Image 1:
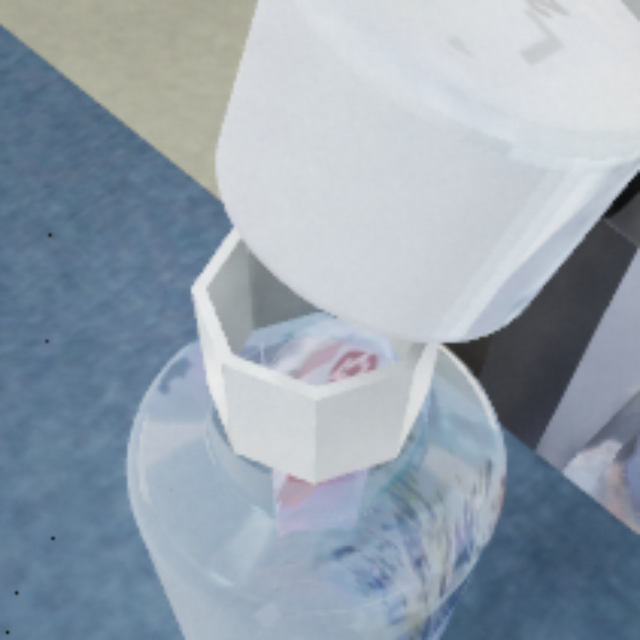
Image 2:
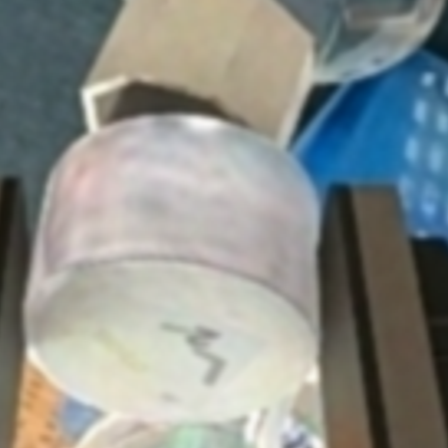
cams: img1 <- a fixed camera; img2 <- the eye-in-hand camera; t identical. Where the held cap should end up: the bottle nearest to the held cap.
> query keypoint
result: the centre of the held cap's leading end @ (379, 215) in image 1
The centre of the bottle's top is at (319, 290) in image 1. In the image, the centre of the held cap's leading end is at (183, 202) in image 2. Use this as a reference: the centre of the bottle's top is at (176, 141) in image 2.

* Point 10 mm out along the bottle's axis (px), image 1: (321, 218)
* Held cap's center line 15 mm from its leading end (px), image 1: (452, 75)
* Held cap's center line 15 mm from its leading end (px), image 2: (173, 304)
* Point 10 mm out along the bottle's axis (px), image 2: (148, 204)
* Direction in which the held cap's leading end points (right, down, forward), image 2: [0.05, -0.73, 0.68]
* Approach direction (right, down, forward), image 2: [0.32, -0.79, 0.52]
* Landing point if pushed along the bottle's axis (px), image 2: (210, 138)
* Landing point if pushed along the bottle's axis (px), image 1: (370, 285)
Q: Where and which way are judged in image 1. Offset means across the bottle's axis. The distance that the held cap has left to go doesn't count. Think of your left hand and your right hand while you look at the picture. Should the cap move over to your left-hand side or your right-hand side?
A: It should move over to the left-hand side.
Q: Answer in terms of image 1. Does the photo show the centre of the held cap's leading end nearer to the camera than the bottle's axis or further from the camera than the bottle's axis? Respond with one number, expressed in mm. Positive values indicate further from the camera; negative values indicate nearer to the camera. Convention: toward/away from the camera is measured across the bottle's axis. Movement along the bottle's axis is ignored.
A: 1
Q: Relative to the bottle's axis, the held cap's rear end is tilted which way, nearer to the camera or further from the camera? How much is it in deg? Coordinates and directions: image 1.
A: Further, 4 deg
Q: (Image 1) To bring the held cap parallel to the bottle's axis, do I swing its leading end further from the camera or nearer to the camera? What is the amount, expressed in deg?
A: Further, 4 deg
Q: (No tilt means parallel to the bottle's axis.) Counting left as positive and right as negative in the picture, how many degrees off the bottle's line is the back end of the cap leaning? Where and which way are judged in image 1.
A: -18°
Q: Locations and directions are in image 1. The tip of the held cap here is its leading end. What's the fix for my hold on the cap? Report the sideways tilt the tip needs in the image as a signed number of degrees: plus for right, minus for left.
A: 18°
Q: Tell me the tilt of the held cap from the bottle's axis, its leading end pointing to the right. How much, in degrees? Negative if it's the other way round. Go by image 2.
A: -13
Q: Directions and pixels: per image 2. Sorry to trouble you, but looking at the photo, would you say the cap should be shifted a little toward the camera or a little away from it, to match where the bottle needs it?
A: away
